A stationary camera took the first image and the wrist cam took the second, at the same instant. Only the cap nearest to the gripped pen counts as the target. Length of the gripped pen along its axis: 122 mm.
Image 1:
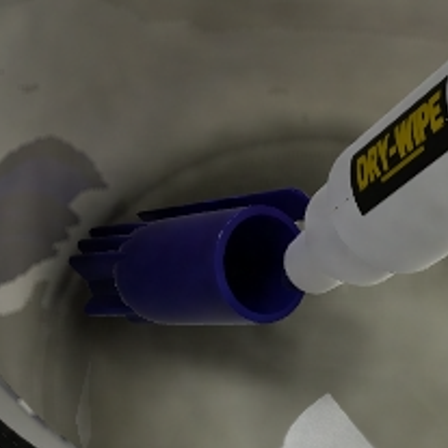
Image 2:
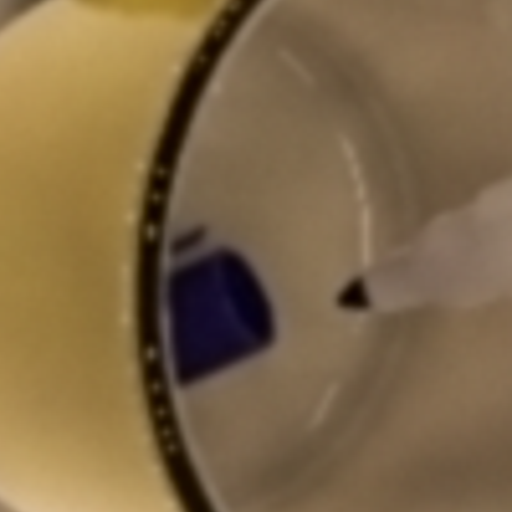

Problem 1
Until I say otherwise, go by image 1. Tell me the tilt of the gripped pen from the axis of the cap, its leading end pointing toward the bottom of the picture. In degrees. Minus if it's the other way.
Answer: 16

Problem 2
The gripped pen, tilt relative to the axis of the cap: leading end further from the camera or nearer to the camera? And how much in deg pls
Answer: Further, 13 degrees

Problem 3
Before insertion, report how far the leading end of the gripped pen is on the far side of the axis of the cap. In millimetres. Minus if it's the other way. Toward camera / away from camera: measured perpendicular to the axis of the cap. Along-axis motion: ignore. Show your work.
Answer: Image 1: leading end at [287, 283], cap at [264, 264]
Image 2: leading end at [338, 302], cap at [246, 296]
Let g be the gap along the axis, d the offset away from image 1's camera, and s the offset downward in image 1
s ≈ 2.6 mm
In image 1 it looks 2.6 mm out along the axis: 0.61 g + 0.8 d - 0.01 s = 2.6
In image 2 it looks 10.7 mm out along the axis: 0.94 g + 0.16 d + 0.31 s = 10.7
Solving: g = 11.5 mm, d = -5.5 mm
Final answer: -5.5

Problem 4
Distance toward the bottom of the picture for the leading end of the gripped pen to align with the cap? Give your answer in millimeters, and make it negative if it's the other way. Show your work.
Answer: Leading end at [287, 283], cap at [264, 264]
Gap along the axis ≈ 11.5 mm
Pushed straight in, it lands at [232, 286]
Its miss has a component of 20.1 px toward the bottom of the picture
Scale that way ≈ 7.67 px/mm
Offset = 20.1 / 7.67 = 2.6 mm
Final answer: -2.6
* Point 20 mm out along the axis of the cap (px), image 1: [365, 256]
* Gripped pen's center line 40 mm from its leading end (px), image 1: [444, 165]
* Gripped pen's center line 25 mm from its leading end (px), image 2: [485, 250]
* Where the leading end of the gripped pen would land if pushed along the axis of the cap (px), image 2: [265, 336]
